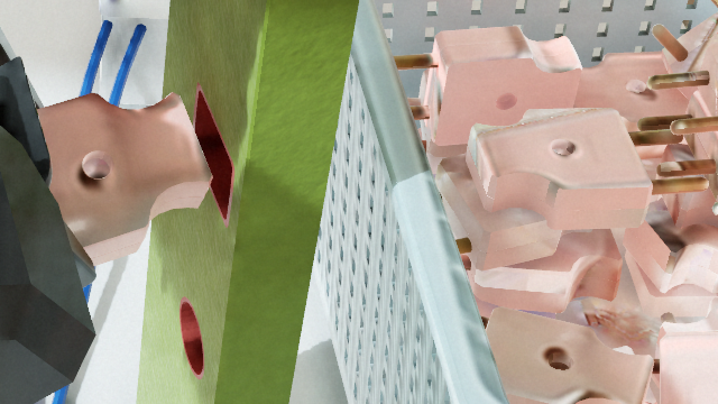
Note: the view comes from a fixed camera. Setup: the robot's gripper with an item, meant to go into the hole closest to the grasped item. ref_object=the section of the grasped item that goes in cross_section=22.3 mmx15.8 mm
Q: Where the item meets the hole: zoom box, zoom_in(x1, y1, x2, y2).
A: zoom_in(0, 0, 320, 320)
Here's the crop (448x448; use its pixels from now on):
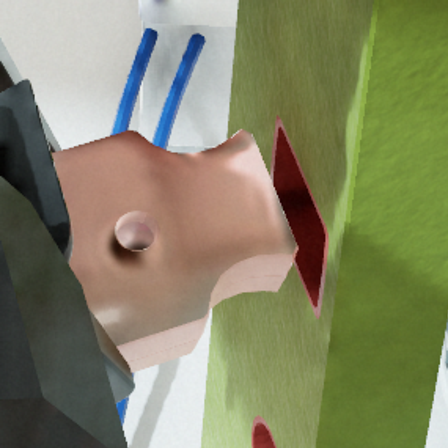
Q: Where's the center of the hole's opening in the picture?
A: (297, 216)
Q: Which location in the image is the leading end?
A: (269, 208)
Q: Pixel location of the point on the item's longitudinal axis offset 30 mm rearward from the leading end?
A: (79, 258)
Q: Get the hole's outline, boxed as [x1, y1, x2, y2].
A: [270, 120, 326, 313]
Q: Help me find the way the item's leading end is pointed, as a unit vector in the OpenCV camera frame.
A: [0.88, -0.25, 0.39]
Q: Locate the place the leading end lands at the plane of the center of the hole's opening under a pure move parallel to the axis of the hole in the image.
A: (292, 204)
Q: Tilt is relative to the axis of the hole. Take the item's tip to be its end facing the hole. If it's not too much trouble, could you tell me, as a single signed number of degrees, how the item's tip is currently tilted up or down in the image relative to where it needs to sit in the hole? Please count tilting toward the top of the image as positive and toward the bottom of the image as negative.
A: +5°
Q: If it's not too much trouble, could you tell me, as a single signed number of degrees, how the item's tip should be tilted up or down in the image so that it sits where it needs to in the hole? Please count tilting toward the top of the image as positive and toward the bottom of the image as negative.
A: -5°
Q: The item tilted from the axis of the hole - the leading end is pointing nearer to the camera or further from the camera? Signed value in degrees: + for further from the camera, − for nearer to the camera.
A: 5
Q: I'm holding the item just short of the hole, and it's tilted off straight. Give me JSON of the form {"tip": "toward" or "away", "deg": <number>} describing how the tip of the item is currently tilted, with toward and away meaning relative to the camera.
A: {"tip": "away", "deg": 5}
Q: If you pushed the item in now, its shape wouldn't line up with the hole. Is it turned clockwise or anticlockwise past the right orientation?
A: It's turned clockwise past it.
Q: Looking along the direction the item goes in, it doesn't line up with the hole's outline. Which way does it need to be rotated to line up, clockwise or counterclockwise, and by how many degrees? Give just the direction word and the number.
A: counterclockwise 20
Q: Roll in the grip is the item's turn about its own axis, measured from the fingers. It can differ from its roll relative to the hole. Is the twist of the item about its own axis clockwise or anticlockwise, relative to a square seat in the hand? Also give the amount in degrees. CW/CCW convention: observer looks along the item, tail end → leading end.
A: Clockwise, 17°
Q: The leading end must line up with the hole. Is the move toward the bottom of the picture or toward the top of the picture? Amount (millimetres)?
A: Down, 2.0 mm
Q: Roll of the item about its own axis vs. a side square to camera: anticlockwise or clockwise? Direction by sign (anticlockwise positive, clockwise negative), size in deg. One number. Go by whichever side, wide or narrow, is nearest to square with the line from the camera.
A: 20
